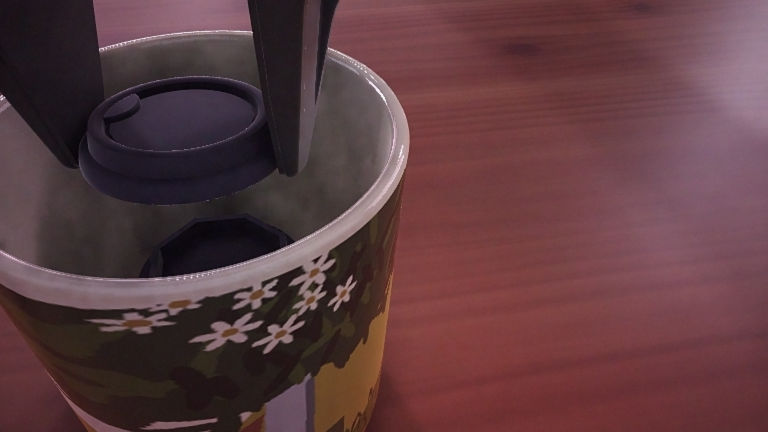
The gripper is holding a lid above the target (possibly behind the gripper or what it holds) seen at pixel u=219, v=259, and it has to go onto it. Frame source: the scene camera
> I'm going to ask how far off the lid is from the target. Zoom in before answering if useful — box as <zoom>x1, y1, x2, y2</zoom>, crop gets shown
<zoom>0, 0, 420, 420</zoom>
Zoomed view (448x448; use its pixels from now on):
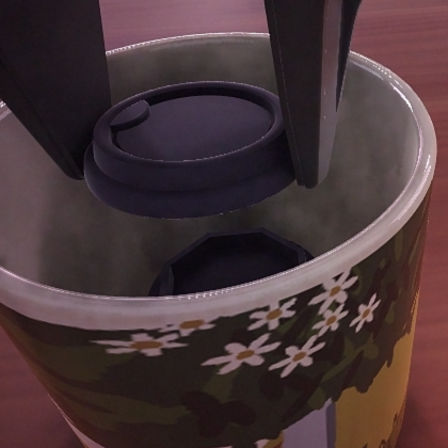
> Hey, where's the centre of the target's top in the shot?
[234, 276]
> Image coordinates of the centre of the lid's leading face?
[200, 158]
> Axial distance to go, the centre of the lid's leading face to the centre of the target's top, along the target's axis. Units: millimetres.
30.3 mm
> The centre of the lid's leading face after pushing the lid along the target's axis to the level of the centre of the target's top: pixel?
[229, 286]
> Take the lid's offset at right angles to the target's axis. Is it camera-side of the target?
Yes.
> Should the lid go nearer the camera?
No
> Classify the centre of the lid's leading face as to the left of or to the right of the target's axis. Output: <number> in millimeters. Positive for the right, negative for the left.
-1.3
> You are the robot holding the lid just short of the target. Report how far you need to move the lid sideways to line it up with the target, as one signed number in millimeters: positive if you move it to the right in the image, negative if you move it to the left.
+1.3 mm
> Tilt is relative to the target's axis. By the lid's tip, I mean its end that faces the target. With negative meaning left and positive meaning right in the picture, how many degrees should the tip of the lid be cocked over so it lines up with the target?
2°
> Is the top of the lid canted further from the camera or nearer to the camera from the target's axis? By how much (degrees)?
5° further
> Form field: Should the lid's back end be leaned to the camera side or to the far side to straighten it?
The back end should be leaned 5° to the camera side.
